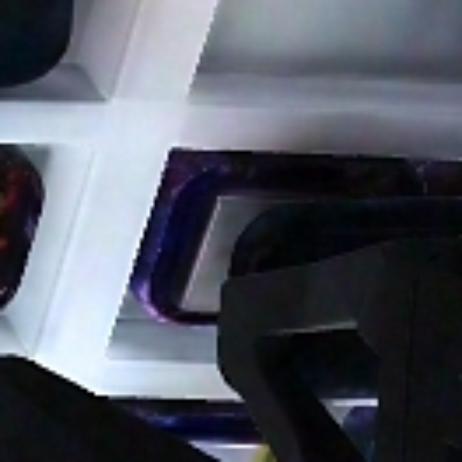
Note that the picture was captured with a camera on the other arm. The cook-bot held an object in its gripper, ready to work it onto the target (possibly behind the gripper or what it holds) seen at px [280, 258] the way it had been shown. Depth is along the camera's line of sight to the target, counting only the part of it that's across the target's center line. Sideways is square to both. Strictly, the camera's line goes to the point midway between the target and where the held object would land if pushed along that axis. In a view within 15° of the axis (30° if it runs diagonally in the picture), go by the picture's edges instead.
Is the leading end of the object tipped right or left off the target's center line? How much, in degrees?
8° left
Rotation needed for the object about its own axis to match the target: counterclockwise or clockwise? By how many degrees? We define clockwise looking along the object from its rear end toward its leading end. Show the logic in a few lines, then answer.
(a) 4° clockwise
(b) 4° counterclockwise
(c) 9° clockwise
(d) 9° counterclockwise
Across its leading end, its midline runs from x=340, y=397 to x=372, y=197
Matched to the target, that would run from x=333, y=397 to x=379, y=197
So it's rolled about 4° counterclockwise
Final answer: a
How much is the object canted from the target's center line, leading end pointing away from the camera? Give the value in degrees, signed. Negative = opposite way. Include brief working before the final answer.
Leading end at x=356, y=299
10 mm back along its center line: x=393, y=326
If it were straight, that would be at x=389, y=335
The difference has a component of 4.9 px toward the camera
At about 4.5 px/mm, that's 4.9 / 4.5 = 1.1 mm
Its rear end leans asin(1.1 / 10) = 6° that way, so its leading end points away from the camera
Final answer: +6
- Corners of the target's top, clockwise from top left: x=220, y=195, x=384, y=200, x=337, y=320, x=179, y=315
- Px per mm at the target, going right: 5.9
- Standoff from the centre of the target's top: 15.7 mm
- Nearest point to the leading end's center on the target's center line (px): x=327, y=312
